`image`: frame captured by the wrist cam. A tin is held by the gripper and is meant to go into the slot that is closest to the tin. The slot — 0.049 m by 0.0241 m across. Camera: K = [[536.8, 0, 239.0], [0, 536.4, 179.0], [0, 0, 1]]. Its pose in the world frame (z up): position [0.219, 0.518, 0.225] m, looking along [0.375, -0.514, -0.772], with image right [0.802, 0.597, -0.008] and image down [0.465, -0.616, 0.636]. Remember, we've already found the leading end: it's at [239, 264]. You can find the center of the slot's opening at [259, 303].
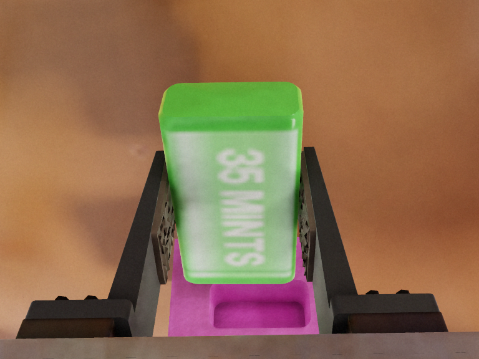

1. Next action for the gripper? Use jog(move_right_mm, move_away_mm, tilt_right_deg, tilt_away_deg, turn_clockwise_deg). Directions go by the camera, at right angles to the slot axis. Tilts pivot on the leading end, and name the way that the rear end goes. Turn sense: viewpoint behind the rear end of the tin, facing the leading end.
jog(8.4, -4.5, 0, -16, -1)
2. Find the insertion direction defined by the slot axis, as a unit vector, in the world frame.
[0.59, -0.75, -0.30]
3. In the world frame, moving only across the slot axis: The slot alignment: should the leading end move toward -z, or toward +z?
+z
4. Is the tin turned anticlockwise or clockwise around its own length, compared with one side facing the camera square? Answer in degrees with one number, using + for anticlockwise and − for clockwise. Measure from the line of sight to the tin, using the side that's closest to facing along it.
-4
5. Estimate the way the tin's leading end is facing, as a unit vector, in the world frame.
[0.62, -0.78, -0.02]
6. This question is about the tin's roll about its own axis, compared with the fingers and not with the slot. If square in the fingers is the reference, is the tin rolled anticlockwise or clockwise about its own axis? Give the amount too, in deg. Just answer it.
clockwise, 2 degrees
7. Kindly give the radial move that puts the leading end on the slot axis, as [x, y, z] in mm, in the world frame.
[7.5, 4.3, 4.1]
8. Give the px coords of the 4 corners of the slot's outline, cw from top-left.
[209, 281], [308, 279], [311, 327], [208, 328]
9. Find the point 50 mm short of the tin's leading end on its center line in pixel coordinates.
[235, 177]
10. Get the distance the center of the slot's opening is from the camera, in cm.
26.9 cm
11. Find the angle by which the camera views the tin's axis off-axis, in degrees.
40 degrees
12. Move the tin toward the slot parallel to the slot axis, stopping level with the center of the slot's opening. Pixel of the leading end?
[241, 295]
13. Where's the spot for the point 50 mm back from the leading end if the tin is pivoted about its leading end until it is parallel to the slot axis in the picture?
[235, 207]
